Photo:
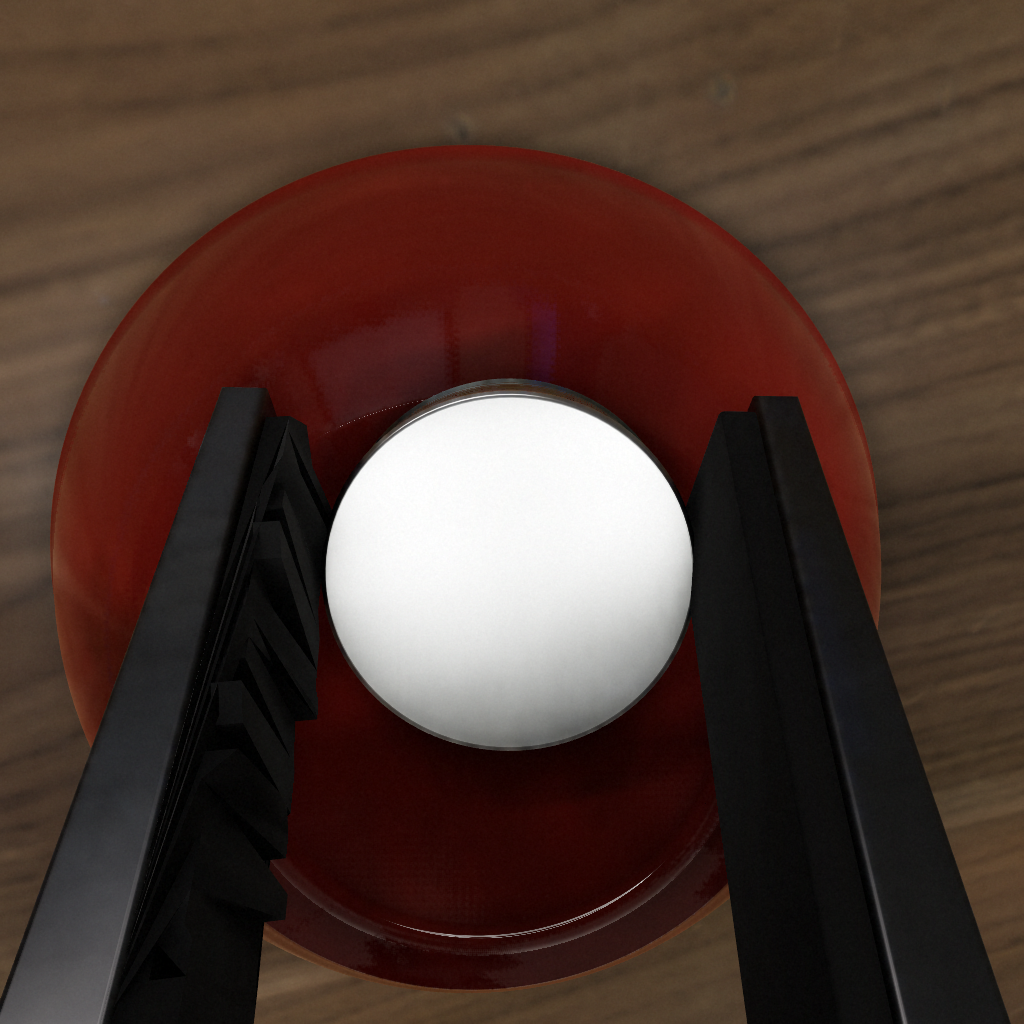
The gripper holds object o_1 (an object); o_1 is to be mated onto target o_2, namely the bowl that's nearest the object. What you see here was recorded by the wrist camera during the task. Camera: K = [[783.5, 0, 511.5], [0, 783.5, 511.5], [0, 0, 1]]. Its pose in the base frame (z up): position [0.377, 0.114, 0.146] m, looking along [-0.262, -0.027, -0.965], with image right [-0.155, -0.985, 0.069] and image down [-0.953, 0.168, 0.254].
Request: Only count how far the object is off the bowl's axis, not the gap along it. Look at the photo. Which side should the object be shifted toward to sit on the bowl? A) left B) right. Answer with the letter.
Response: A

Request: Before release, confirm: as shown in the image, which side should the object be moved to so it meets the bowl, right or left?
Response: Left

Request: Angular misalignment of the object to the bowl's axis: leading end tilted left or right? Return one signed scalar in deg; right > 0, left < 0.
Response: 3.4

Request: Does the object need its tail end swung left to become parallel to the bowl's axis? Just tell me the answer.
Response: No

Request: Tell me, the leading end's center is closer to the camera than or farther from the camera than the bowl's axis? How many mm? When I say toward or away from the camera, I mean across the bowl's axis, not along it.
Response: 26.0 mm closer

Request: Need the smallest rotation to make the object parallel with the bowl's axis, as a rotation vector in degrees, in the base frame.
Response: [3, -2, 0]

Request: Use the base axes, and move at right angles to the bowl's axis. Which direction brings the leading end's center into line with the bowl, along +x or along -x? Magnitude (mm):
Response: 25.8 mm -x

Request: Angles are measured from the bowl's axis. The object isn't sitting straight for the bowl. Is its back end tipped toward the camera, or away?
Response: Toward

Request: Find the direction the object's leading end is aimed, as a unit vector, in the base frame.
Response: [-0.04, -0.06, -1.00]

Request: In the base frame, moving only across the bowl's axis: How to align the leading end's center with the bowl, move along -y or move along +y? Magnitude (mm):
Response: 6.1 mm +y
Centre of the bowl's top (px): x=491, y=734
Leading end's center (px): x=509, y=547
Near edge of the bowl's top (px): x=460, y=510
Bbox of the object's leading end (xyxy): [342, 379, 675, 699]
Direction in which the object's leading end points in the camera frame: [-0.01, -0.23, 0.97]
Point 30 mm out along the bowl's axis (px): x=506, y=907
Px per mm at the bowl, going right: 7.8
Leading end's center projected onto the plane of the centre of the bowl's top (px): x=506, y=536
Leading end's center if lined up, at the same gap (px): x=493, y=752
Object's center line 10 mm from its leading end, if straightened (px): x=515, y=576
